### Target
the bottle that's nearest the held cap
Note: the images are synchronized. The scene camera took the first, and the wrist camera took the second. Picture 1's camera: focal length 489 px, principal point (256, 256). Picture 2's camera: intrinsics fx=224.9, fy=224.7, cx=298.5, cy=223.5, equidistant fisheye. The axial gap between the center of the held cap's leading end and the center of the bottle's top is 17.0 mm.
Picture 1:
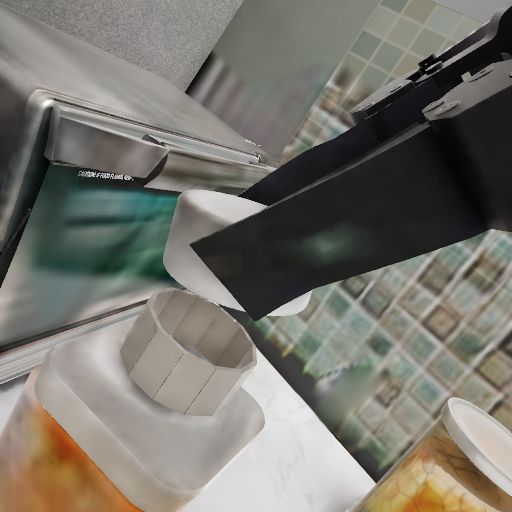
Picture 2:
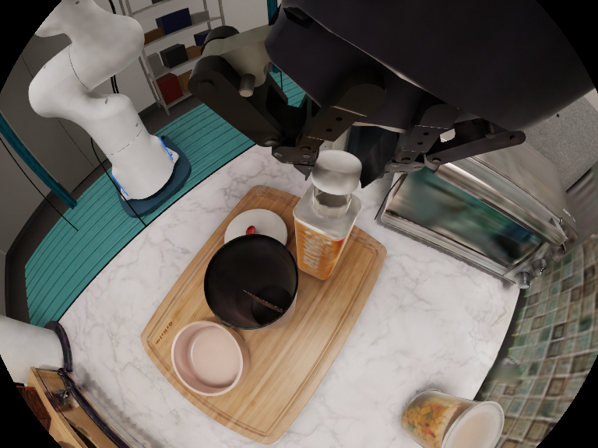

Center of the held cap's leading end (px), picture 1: (235, 282)
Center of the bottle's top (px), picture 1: (205, 327)
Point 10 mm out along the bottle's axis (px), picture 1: (222, 301)
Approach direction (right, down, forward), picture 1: [-0.54, 0.79, 0.28]
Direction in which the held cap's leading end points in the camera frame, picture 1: [-0.31, 0.91, 0.27]
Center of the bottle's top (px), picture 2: (332, 192)
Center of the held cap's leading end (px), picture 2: (334, 180)
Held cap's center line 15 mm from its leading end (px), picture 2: (337, 166)
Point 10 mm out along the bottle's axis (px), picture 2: (333, 185)
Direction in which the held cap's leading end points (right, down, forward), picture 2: [-0.05, 0.69, 0.72]
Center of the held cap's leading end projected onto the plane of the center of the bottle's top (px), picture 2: (332, 192)
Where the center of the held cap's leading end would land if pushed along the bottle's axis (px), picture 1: (204, 327)
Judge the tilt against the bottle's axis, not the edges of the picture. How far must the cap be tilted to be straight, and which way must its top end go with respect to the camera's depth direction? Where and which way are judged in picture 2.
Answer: 15.0 degrees, top end toward the camera
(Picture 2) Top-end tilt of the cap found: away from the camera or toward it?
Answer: The top end is tilted 15.0° away from the camera.
